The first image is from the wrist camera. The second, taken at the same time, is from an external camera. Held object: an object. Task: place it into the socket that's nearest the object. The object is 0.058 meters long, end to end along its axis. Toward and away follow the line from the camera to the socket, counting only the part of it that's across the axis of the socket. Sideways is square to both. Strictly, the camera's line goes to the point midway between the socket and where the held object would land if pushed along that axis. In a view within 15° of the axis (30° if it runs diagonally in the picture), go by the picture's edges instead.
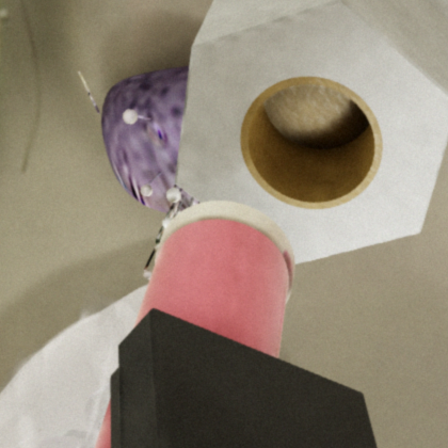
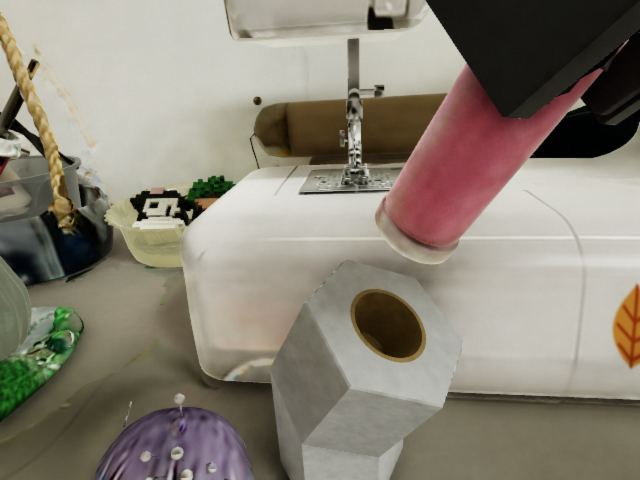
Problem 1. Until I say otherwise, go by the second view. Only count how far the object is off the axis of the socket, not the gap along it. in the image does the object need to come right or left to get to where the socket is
right

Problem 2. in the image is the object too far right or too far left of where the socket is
too far left

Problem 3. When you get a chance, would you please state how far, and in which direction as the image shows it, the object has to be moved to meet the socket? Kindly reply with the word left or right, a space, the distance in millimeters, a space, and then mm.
right 9.4 mm

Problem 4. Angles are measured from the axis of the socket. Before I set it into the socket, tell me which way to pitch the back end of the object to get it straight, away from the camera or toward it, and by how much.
Away from the camera by 2°

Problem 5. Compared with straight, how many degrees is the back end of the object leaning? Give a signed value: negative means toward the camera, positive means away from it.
-2°

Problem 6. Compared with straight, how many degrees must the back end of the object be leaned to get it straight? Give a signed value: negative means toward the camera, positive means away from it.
+2°
